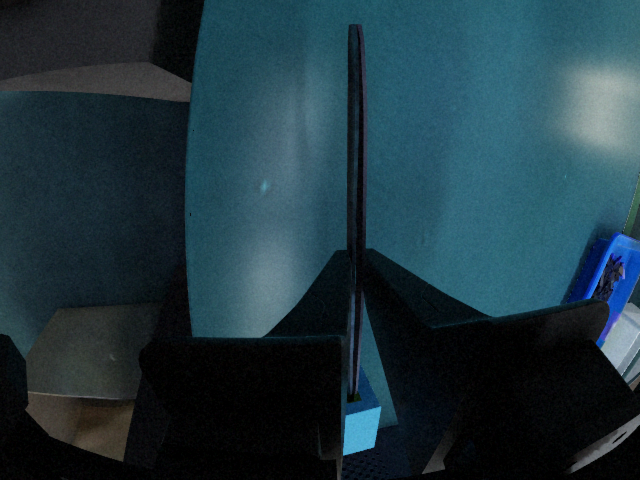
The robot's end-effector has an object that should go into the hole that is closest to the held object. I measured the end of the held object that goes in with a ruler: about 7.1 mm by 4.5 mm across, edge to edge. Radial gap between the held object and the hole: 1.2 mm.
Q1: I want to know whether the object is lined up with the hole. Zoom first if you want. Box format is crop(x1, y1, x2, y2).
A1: crop(300, 340, 400, 440)
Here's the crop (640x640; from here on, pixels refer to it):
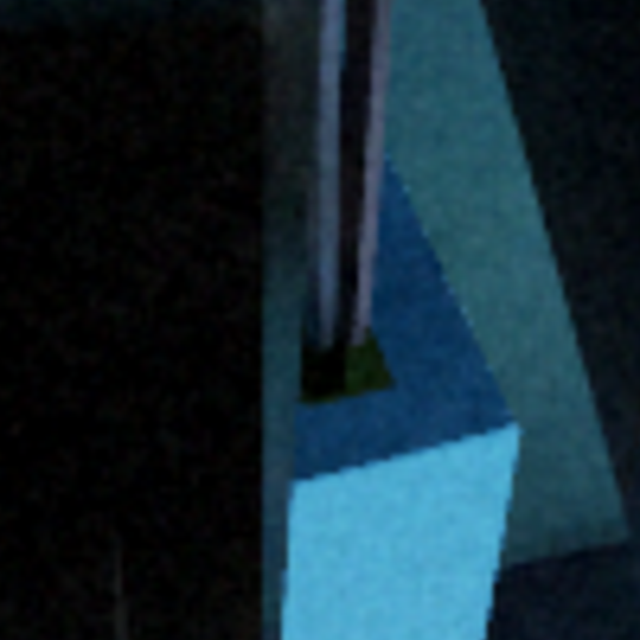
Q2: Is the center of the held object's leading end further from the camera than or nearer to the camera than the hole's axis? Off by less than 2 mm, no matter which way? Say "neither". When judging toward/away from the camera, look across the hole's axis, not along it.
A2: neither
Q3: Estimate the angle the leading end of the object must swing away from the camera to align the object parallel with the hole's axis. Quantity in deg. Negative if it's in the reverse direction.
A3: -4.9
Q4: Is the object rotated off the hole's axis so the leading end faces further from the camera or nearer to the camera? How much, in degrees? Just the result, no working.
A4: 4.9° further
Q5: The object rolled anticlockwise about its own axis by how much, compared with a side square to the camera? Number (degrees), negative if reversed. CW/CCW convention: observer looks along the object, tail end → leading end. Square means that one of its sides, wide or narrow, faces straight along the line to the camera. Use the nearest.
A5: 15.5
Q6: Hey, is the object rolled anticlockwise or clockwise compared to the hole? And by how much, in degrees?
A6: 4.3° clockwise
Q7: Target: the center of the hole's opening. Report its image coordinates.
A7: [326, 346]
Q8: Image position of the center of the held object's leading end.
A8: [331, 321]
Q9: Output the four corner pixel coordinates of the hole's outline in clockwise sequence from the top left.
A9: [266, 312], [350, 293], [387, 381], [301, 402]
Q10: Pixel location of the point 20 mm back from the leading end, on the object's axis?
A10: [339, 173]
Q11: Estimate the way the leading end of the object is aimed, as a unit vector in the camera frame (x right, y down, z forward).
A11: [0.04, 0.87, 0.49]
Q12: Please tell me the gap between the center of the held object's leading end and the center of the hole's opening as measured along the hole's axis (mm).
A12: 2
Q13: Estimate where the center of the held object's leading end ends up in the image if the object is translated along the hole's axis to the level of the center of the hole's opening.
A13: [330, 340]
